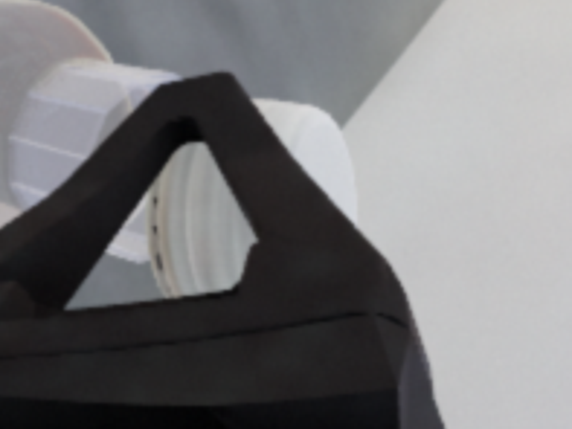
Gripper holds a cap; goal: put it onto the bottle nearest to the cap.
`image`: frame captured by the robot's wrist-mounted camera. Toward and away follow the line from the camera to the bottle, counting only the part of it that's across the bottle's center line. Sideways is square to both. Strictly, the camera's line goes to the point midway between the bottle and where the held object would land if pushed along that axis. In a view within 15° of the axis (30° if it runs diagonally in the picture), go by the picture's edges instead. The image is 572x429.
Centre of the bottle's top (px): [156, 168]
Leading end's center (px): [197, 213]
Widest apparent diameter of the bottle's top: 190 px
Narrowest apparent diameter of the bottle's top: 135 px
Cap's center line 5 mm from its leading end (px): [222, 214]
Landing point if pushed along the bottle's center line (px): [175, 207]
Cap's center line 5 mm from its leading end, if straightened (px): [218, 219]

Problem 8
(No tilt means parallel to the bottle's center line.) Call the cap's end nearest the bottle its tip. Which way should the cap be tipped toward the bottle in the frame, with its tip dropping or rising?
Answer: rising

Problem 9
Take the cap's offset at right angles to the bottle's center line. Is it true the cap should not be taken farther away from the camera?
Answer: Yes

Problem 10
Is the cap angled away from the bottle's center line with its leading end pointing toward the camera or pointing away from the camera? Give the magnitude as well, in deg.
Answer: 12.6° toward

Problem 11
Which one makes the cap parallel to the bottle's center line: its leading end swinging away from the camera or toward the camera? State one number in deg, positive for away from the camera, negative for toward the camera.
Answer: 12.6
